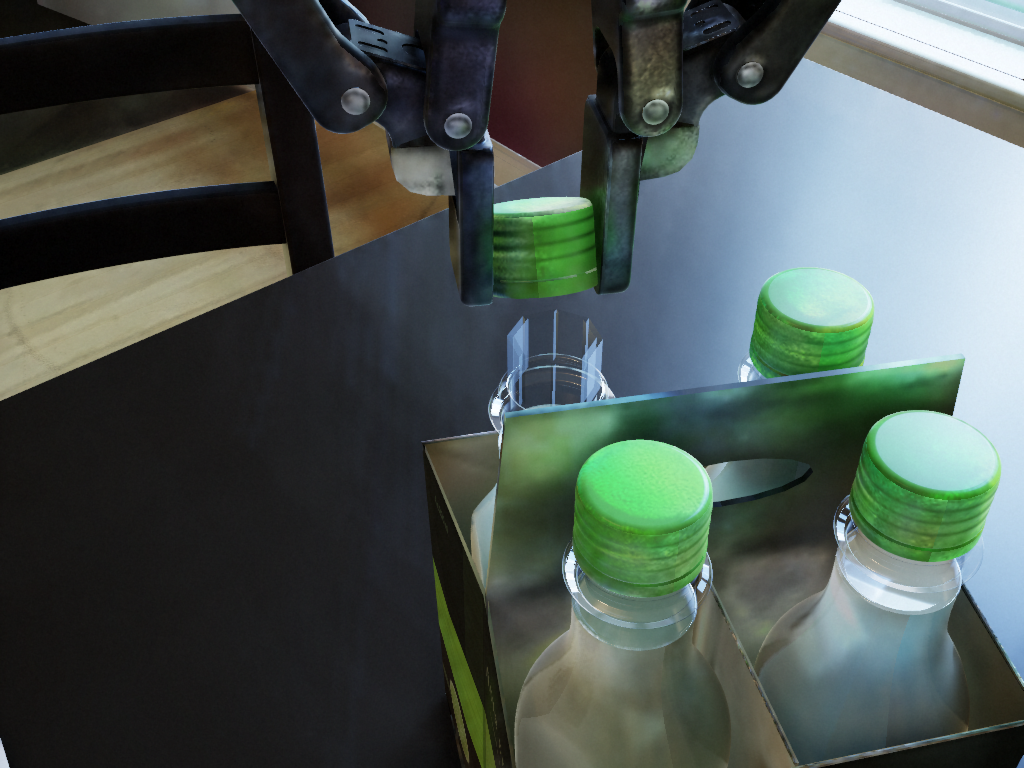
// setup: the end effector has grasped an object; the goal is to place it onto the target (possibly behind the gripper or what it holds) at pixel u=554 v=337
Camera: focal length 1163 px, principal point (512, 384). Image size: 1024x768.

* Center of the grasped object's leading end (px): (541, 285)
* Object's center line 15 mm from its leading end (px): (535, 217)
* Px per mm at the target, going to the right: 4.6
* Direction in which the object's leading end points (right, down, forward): [0.09, 0.96, 0.28]
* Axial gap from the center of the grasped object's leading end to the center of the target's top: 8 mm
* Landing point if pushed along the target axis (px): (541, 315)
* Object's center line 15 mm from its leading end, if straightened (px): (542, 226)
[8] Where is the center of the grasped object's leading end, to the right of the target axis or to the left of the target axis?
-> Left
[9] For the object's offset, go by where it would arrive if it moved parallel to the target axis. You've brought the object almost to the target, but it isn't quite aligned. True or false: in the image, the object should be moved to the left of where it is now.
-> False
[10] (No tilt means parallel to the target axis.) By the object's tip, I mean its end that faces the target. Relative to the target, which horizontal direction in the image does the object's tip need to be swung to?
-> Left
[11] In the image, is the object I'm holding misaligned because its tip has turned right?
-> Yes
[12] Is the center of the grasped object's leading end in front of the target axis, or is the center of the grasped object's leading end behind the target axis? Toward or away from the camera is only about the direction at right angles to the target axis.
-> Behind
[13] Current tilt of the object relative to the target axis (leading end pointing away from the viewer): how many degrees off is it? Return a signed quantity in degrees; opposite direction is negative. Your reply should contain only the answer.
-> -24
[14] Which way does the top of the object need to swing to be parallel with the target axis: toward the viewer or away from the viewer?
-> Toward
